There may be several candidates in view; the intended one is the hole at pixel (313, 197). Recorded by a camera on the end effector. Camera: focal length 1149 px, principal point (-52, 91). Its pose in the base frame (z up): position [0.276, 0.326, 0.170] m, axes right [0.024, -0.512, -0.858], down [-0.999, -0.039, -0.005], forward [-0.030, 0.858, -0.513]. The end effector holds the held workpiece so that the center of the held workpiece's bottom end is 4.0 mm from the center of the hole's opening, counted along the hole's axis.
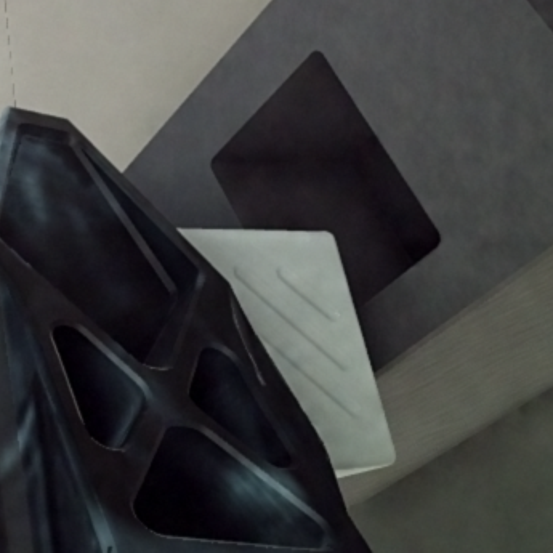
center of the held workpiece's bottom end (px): (303, 365)
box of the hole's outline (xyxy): [207, 46, 444, 348]
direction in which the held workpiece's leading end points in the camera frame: [0.91, 0.06, 0.41]
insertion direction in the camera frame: [0.86, 0.01, 0.51]
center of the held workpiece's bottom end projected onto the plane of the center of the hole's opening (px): (334, 360)
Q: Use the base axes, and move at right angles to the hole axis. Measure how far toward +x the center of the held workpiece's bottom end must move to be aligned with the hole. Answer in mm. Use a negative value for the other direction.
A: 14.3
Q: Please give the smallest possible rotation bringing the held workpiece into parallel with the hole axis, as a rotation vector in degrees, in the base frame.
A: [7, -3, 0]
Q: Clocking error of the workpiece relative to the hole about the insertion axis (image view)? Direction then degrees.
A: CW 13 deg
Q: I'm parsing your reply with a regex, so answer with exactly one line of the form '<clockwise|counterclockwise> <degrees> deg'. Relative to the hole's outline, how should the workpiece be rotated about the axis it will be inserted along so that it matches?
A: counterclockwise 13 deg
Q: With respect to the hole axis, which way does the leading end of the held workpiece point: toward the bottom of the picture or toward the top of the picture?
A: down
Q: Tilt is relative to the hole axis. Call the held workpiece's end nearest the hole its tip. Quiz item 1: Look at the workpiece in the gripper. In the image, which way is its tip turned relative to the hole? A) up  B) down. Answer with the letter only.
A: B
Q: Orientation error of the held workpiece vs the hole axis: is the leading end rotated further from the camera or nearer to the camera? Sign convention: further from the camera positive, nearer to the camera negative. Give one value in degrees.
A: -6
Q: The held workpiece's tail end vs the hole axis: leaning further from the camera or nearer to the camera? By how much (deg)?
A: further, 6 deg
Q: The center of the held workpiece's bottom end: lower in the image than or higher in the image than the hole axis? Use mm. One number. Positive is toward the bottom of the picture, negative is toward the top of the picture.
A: 14.6
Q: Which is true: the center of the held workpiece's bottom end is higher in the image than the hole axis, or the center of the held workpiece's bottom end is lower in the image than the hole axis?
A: lower
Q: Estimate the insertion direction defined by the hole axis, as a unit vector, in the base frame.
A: [0.00, 0.00, -1.00]
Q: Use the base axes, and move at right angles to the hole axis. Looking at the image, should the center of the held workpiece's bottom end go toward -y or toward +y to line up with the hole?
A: +y
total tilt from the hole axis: 8 deg
